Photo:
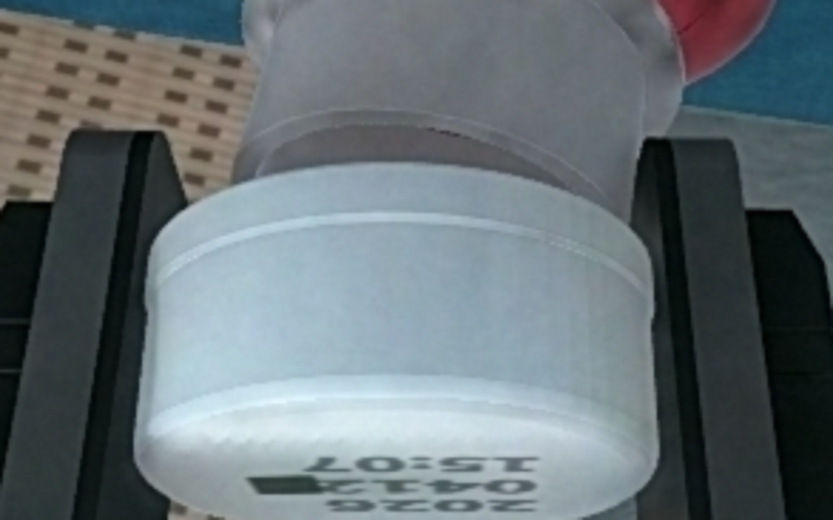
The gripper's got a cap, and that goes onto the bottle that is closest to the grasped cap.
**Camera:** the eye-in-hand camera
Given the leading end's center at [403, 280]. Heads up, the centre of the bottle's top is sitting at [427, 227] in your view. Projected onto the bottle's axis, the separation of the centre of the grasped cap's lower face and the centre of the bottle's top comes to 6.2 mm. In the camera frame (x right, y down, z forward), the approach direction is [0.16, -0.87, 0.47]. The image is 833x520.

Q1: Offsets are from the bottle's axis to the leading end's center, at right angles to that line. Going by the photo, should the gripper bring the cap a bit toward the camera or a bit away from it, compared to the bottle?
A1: A bit away from the camera, 2 mm.
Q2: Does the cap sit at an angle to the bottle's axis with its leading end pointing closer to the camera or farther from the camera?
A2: closer
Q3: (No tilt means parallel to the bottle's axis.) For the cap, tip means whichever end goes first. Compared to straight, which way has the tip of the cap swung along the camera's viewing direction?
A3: Toward the camera
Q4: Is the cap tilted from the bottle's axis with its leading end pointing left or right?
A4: left
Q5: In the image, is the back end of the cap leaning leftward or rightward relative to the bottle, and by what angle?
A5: Rightward, 10°
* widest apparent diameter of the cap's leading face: 501 px
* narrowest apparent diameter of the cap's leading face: 207 px
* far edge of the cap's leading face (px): [384, 365]
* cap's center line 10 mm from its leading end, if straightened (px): [379, 393]
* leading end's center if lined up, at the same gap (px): [413, 291]
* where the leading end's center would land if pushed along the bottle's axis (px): [417, 216]
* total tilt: 10°
